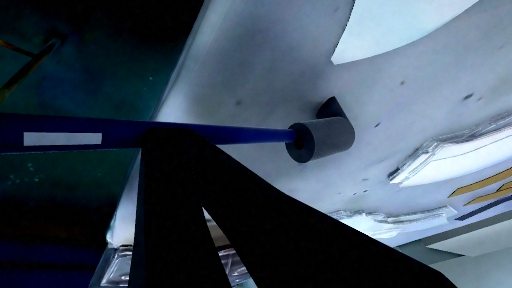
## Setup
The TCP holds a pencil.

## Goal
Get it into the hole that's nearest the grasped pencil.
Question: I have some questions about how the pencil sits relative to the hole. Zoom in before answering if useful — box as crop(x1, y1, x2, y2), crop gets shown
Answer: crop(220, 80, 320, 180)
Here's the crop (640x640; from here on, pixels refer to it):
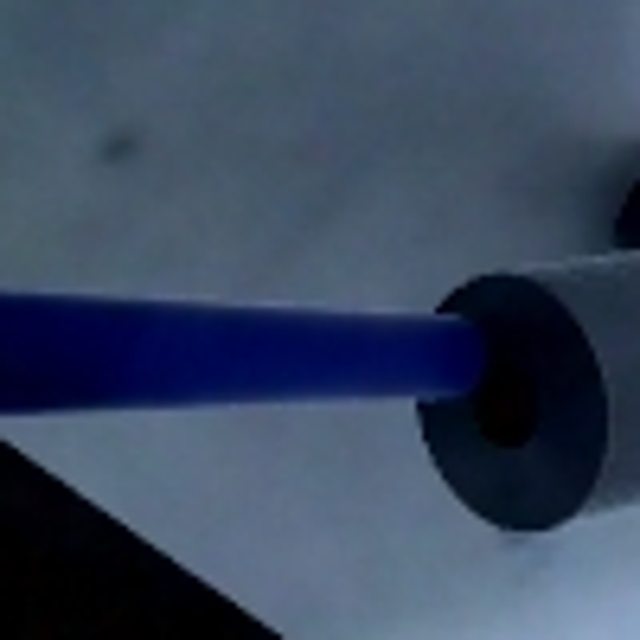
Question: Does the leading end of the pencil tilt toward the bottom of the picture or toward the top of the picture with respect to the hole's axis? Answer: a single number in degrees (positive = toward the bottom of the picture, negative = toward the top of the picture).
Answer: 5
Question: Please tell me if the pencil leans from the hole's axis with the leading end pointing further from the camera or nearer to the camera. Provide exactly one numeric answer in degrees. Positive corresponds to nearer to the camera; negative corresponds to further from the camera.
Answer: -18
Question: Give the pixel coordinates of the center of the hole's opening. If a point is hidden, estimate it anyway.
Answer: (504, 404)
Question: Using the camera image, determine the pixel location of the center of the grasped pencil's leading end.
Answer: (459, 356)
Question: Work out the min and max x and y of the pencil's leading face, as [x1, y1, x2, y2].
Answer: [426, 319, 493, 393]
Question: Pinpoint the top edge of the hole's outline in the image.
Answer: (495, 360)
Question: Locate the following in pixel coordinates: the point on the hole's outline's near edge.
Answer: (537, 398)
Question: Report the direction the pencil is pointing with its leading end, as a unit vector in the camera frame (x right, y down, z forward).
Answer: [0.62, -0.03, 0.79]
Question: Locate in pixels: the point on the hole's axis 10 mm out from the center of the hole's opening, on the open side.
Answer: (426, 421)
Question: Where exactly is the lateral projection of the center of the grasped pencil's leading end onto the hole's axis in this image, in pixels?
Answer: (466, 412)
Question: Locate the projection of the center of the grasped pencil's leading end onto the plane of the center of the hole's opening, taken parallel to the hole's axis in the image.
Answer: (497, 349)
